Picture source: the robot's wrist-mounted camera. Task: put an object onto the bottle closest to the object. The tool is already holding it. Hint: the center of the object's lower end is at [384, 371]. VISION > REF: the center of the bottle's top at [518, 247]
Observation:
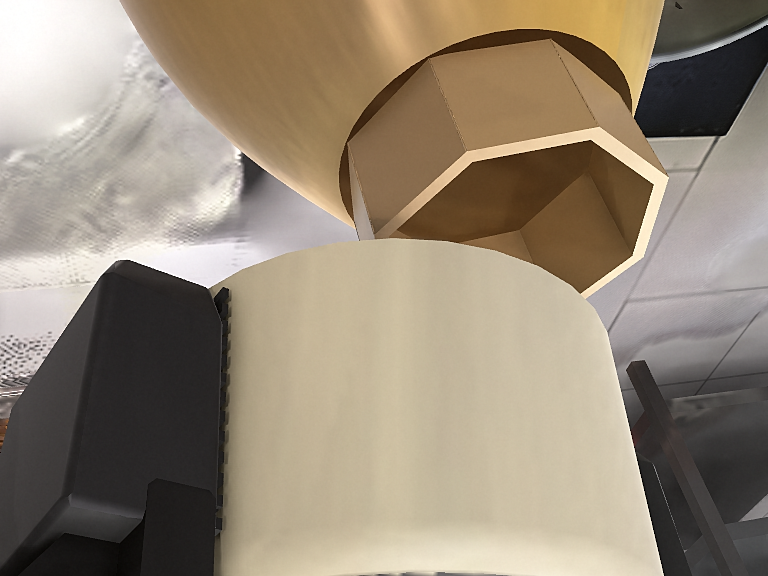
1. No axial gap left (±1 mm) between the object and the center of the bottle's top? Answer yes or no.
No
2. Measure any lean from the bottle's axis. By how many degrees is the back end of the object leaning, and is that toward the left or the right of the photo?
10°, toward the left.
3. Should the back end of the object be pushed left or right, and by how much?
Right, 10°
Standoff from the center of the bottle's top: 14.2 mm
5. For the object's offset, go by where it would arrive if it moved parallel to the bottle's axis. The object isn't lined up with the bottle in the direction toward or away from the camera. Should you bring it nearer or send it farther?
Farther
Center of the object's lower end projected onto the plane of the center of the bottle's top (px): [350, 245]
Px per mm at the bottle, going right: 10.0
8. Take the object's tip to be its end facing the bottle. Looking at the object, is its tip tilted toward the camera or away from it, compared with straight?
away
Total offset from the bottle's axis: 17.7 mm
